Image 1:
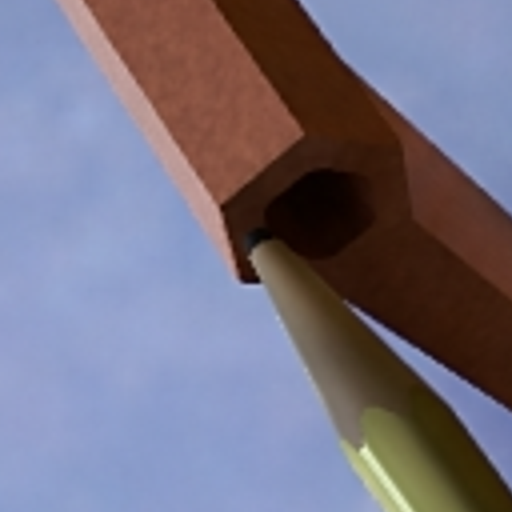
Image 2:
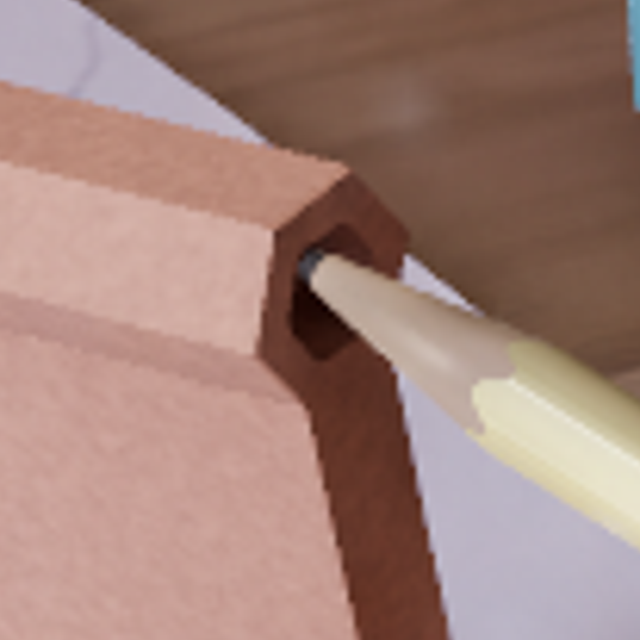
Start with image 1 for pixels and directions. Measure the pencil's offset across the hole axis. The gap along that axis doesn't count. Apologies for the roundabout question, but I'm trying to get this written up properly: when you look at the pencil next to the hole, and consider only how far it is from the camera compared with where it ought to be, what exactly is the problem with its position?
It's too close to the camera

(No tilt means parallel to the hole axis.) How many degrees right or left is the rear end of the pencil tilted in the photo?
2.1° right.

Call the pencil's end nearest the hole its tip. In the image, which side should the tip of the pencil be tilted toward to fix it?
Right

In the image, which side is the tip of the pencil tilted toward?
Left

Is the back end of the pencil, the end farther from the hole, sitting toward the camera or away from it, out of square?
Away from it

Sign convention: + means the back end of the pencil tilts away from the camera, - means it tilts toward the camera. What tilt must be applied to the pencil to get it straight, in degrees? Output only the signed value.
-18.8

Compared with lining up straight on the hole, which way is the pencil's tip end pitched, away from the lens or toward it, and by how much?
Toward the lens, 18.8°

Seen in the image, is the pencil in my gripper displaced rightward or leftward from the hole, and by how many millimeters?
Leftward, 4.4 mm

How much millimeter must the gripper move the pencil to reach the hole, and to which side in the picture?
4.4 mm to the right
